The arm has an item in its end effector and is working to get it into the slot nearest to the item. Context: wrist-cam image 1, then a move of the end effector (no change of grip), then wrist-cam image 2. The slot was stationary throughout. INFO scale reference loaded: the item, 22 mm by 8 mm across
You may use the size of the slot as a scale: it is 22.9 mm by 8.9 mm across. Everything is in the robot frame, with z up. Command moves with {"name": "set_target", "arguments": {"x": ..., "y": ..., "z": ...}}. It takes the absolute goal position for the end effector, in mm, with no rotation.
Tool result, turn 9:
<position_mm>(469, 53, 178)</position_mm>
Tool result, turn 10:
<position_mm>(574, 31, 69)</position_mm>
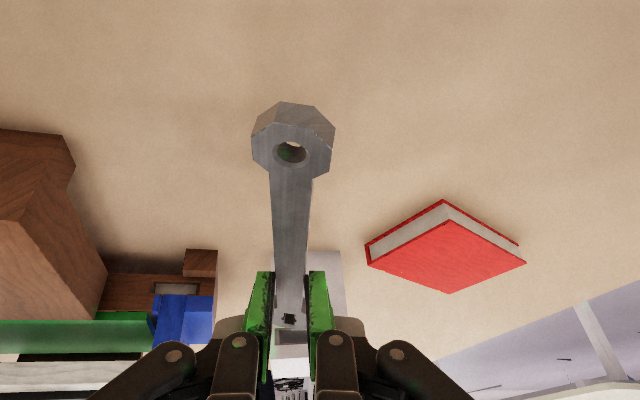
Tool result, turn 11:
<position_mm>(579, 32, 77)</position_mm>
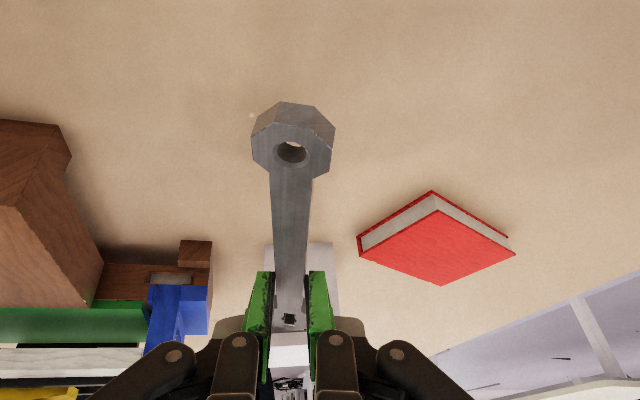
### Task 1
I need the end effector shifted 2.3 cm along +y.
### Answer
{"name": "set_target", "arguments": {"x": 579, "y": 55, "z": 77}}

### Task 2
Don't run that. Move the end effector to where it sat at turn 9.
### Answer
{"name": "set_target", "arguments": {"x": 469, "y": 53, "z": 178}}
